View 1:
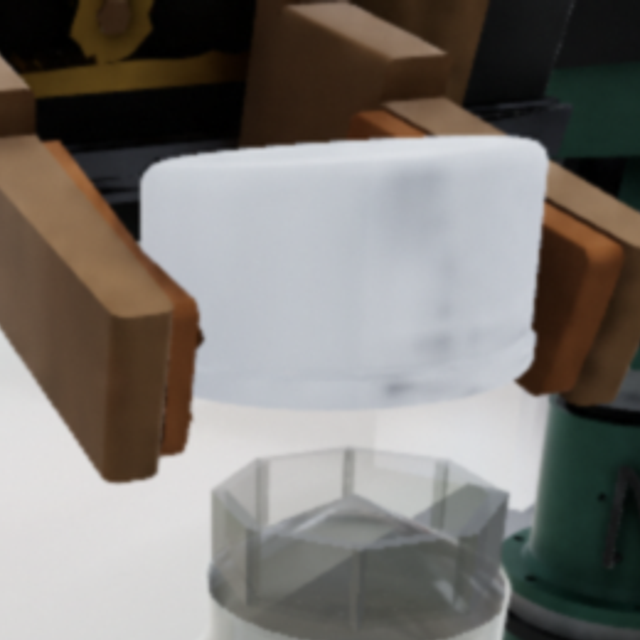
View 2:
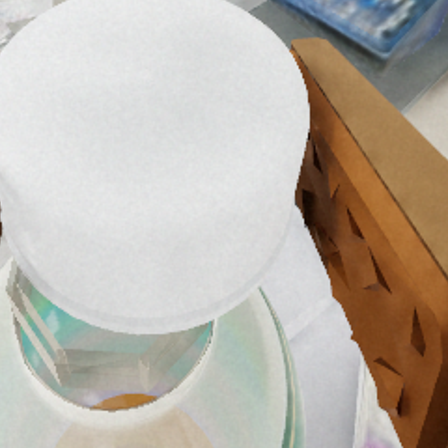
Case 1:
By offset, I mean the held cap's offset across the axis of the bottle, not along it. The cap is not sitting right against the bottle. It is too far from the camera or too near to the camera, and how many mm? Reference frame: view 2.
Too far from the camera, by 1.4 mm.
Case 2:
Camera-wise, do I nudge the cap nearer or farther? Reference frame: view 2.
nearer
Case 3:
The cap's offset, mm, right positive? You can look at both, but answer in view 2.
4.2 mm
